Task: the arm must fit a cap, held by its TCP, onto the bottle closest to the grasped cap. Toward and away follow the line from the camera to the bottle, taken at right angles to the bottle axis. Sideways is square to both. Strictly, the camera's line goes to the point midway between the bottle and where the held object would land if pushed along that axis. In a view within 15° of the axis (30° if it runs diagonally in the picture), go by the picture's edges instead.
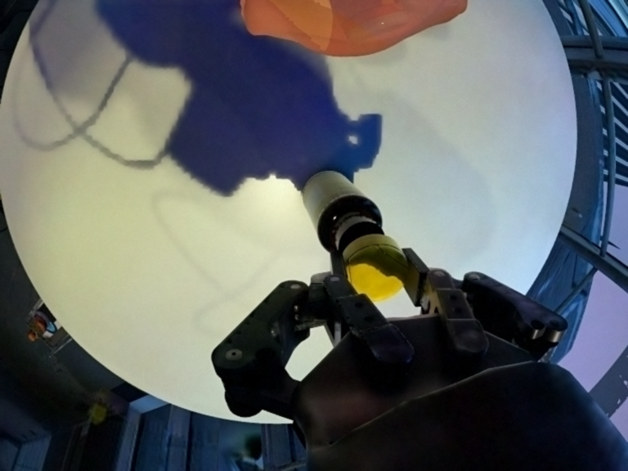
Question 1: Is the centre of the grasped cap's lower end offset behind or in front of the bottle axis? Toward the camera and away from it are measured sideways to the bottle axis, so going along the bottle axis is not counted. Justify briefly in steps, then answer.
Leading end at (371, 261), bottle at (362, 244)
Gap along the axis ≈ 11.8 mm
Pushed straight on, it lands at (365, 251)
Its miss has a component of 7.9 px away from the viewer
Scale that way ≈ 1.25 px/mm
Offset = 7.9 / 1.25 = 6.3 mm
So: Behind

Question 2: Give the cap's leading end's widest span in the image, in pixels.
63 px

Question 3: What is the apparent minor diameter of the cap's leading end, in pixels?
49 px

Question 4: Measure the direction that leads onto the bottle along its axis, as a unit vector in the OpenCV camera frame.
[-0.17, -0.44, 0.88]

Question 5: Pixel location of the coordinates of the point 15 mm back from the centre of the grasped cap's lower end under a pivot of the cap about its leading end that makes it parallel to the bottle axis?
(380, 274)
